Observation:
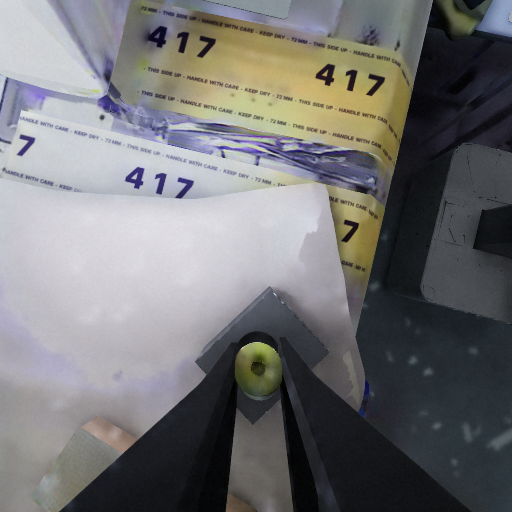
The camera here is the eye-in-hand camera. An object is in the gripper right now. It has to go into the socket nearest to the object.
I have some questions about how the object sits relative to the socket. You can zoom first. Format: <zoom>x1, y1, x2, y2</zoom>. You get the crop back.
<zoom>180, 330, 340, 490</zoom>
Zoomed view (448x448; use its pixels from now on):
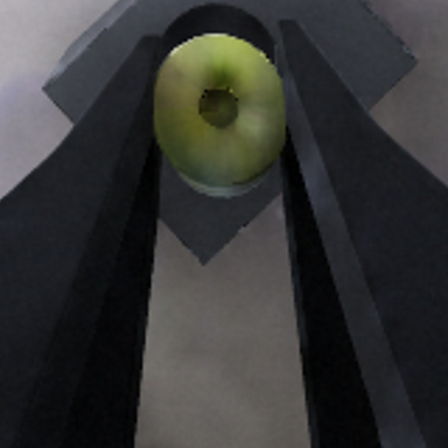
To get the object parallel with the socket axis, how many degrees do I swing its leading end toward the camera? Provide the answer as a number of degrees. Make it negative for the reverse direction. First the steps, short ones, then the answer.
Leading end at (220, 127)
20 mm back along its center line: (218, 102)
If it were straight, that would be at (220, 198)
The difference has a component of 82.9 px toward the camera
At about 7.32 px/mm, that's 82.9 / 7.32 = 11.3 mm
Its back end leans asin(11.3 / 20) = 34° that way, so its leading end points away from the camera
Answer: +34
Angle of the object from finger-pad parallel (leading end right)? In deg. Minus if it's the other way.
0
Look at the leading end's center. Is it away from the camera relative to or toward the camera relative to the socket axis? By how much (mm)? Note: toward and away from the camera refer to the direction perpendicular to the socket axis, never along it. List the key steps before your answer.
Leading end at (220, 127), socket at (218, 68)
Gap along the axis ≈ 25.8 mm
Pushed straight in, it lands at (220, 67)
Its miss has a component of 1.2 px toward the camera
Scale that way ≈ 4.95 px/mm
Offset = 1.2 / 4.95 = 0.2 mm
Answer: 0.2 mm toward
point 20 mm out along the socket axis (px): (218, 113)
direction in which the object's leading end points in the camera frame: [0.02, 0.59, 0.81]
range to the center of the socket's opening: 14.7 cm
